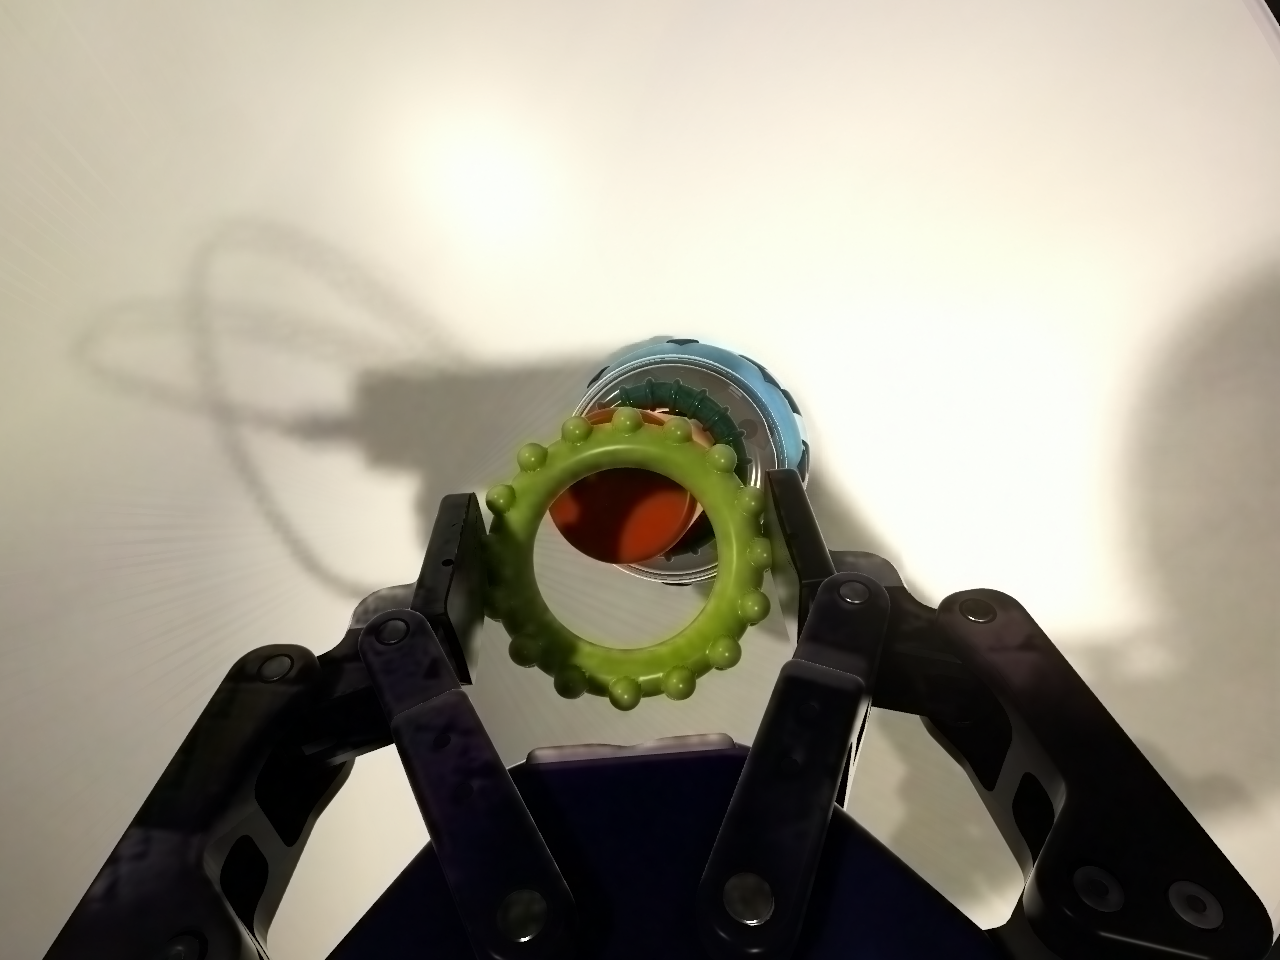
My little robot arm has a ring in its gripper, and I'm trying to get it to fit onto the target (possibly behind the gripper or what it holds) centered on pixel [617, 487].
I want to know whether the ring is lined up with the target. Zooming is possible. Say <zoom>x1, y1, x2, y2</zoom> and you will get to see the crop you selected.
<zoom>410, 380, 850, 820</zoom>
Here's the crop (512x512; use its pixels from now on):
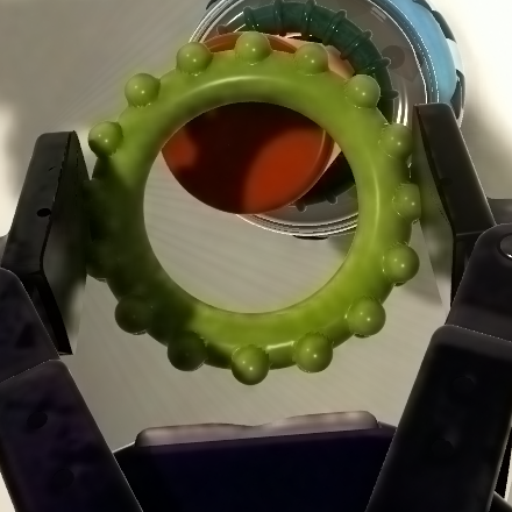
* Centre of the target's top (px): (241, 124)
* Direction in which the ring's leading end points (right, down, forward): [0.01, 0.24, 0.97]
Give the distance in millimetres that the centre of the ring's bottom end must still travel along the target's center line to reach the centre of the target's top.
Can't tell exactly when looking along the axis: probably 0 to 16 mm. A side view would settle it.
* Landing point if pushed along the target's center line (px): (264, 199)
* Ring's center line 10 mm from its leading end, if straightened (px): (241, 218)
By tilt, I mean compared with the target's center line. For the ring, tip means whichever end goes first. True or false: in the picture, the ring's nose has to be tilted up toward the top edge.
True
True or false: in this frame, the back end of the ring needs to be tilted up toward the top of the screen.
False
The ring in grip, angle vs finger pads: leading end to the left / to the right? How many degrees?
0°
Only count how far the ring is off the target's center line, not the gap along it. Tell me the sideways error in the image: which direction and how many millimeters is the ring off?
Right, 5.0 mm
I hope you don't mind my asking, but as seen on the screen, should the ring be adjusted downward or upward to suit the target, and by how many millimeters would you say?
Upward, 16.1 mm
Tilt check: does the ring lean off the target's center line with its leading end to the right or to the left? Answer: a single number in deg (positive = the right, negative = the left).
-10
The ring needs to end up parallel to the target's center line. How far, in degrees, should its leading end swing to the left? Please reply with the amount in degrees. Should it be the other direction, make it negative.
-10
